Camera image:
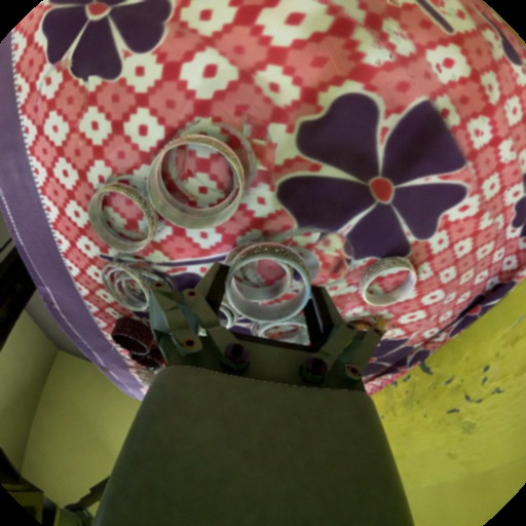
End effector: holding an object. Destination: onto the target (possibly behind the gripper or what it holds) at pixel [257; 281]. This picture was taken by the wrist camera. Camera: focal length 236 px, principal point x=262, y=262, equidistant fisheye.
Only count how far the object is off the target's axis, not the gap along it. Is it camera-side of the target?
Yes.
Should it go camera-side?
No.
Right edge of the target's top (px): x=292, y=282
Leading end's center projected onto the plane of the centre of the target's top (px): x=268, y=266
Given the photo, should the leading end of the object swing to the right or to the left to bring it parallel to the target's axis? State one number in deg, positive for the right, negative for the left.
-2
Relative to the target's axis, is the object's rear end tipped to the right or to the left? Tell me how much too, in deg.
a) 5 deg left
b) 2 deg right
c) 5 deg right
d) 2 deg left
d
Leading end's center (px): x=268, y=278
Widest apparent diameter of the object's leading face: 79 px
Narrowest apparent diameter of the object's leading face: 66 px
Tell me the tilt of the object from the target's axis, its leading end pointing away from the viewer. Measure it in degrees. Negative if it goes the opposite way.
12
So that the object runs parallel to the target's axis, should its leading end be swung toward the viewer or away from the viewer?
Toward
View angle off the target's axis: 47 deg
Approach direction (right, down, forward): [0.03, -0.68, 0.74]
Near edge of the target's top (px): x=257, y=253
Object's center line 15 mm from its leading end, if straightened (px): x=268, y=292
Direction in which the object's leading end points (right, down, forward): [0.05, -0.51, 0.86]
